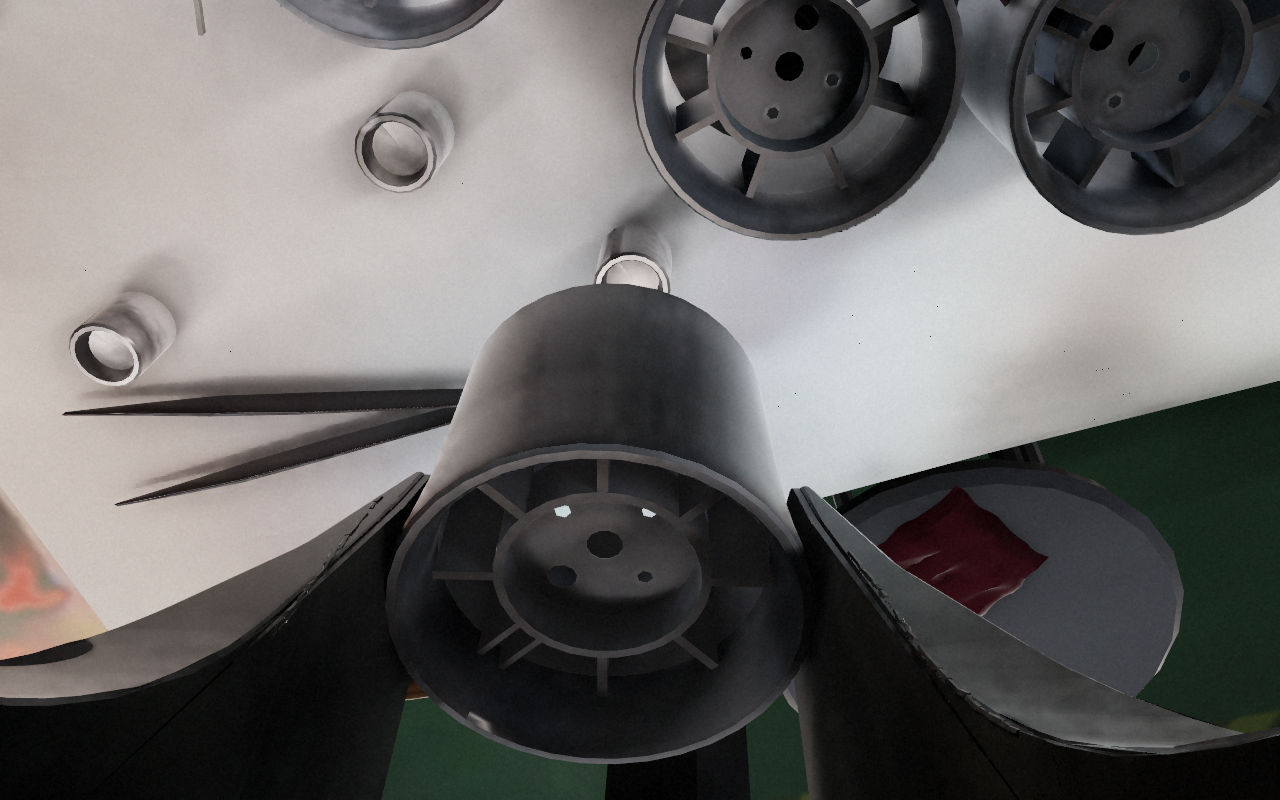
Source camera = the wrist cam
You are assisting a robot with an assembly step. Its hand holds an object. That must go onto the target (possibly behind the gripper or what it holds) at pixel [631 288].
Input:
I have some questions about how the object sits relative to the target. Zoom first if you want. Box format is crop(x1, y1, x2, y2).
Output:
crop(420, 120, 960, 660)
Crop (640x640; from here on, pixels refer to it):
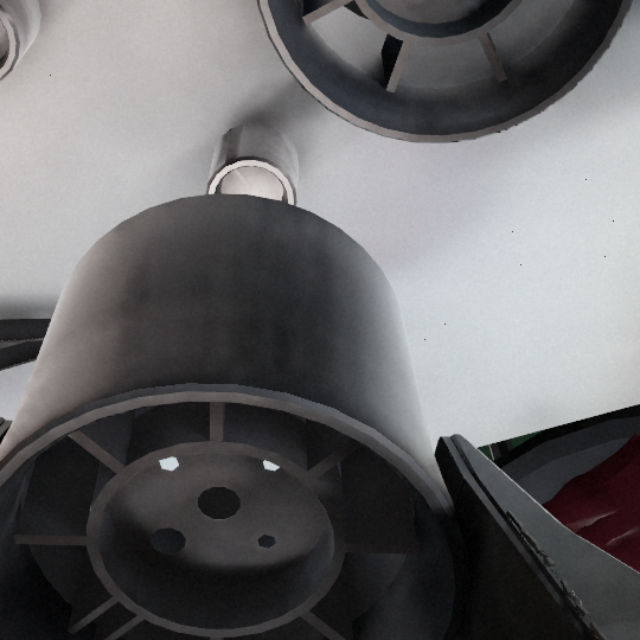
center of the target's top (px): [250, 199]
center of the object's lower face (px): [229, 353]
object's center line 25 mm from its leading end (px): [222, 457]
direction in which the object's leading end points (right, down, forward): [0.01, -0.52, 0.85]
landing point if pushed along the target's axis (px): [250, 190]
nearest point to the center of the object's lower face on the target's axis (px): [229, 364]
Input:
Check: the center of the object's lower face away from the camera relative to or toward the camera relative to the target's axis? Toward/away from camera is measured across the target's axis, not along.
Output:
toward
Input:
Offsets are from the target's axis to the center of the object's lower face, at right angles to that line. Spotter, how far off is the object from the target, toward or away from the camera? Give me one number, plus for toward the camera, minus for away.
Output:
+1.9 mm
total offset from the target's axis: 0.0019 m
